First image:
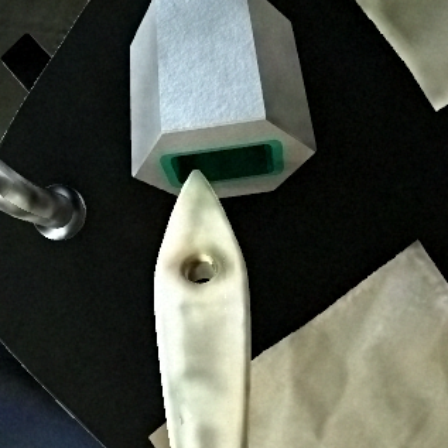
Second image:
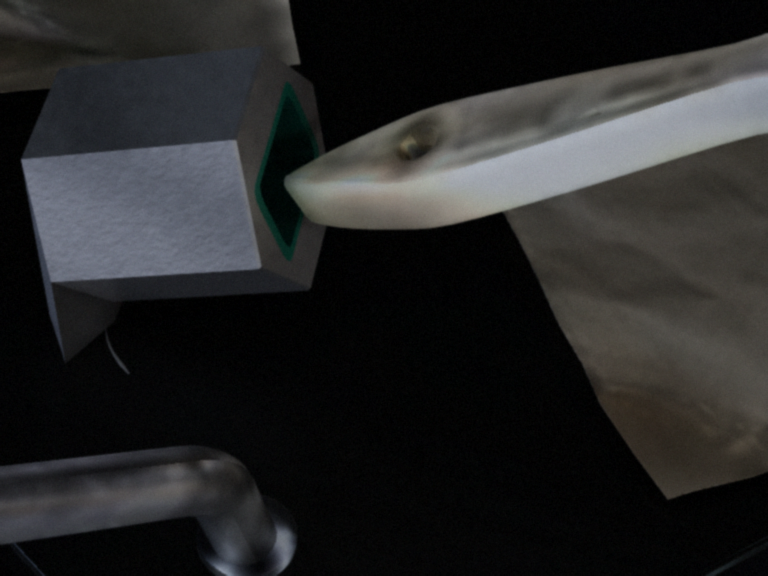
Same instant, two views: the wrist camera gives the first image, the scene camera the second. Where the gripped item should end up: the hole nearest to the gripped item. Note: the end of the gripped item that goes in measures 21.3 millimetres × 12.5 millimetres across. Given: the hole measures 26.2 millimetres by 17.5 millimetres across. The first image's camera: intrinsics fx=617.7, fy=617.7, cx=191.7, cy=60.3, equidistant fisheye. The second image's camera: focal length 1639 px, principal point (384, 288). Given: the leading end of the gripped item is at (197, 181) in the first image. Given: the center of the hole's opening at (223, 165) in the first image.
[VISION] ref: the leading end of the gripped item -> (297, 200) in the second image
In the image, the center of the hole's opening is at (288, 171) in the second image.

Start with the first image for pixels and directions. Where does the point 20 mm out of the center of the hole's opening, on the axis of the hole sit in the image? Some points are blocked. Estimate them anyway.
(231, 237)

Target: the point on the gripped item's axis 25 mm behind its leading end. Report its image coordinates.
(202, 264)

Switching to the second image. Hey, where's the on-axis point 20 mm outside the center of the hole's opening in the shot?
(386, 162)

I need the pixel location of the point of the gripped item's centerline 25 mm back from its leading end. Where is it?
(412, 171)

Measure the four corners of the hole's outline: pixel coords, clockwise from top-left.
(287, 90), (316, 153), (289, 252), (258, 190)

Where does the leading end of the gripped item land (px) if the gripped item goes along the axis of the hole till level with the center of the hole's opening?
(282, 201)

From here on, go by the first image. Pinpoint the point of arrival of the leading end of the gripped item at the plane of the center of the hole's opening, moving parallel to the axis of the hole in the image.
(196, 170)

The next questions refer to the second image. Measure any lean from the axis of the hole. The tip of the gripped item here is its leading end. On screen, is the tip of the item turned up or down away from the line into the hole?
down

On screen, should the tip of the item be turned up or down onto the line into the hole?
up

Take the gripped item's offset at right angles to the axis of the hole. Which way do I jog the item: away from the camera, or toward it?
away

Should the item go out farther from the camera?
Yes

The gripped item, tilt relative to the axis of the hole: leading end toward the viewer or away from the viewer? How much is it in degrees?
9° away

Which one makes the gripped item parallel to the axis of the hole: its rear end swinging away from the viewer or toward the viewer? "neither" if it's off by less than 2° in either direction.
away

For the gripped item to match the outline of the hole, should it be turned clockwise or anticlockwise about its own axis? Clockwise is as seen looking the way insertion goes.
anticlockwise

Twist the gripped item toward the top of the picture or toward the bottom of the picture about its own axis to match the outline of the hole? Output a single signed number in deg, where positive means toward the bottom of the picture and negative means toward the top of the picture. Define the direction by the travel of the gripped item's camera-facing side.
3
